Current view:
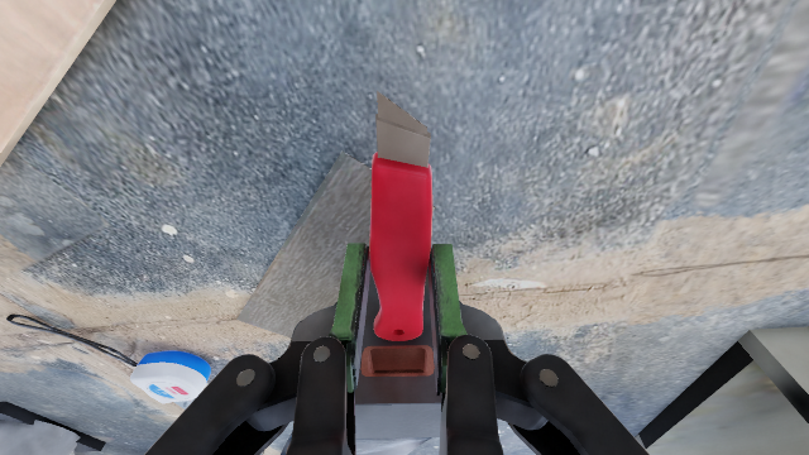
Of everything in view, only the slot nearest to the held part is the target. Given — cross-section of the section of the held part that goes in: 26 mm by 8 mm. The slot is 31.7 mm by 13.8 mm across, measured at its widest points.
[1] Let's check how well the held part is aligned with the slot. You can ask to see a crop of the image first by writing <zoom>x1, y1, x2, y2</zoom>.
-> <zoom>260, 190, 510, 440</zoom>
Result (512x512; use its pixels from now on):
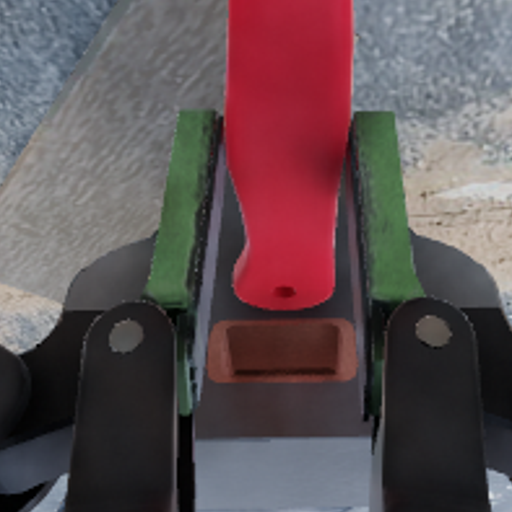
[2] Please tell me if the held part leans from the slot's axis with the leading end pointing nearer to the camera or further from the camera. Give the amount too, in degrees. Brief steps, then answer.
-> Leading end at (283, 298)
50 mm back along its center line: (283, 207)
If it were straight, that would be at (278, 177)
The difference has a component of 28.3 px nearer to the camera
At about 3.58 px/mm, that's 28.3 / 3.58 = 7.9 mm
Its rear end leans asin(7.9 / 50) = 9° that way, so its leading end points further from the camera
Answer: 9° further
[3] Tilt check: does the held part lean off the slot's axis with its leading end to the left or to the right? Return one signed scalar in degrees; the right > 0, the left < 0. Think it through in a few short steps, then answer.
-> Leading end at (283, 298)
50 mm back along its center line: (283, 207)
If it were straight, that would be at (278, 177)
The difference has a component of 3.6 px to the right
At about 4.59 px/mm, that's 3.6 / 4.59 = 0.8 mm
Its rear end leans asin(0.8 / 50) = 1° that way, so its leading end points to the left
Answer: -1
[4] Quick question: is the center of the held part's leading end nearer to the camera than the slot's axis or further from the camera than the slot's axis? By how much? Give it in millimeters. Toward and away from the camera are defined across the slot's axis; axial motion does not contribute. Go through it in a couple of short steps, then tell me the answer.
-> Leading end at (283, 298), slot at (282, 349)
Gap along the axis ≈ 2.9 mm
Pushed straight in, it lands at (283, 304)
Its miss has a component of 45.3 px further from the camera
Scale that way ≈ 3.5 px/mm
Offset = 45.3 / 3.5 = 12.9 mm
Answer: 12.9 mm further
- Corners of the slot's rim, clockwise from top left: (223, 325), (341, 323), (345, 375), (219, 376)
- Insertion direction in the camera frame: [0.01, 0.76, 0.65]
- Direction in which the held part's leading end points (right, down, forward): [-0.01, 0.65, 0.76]
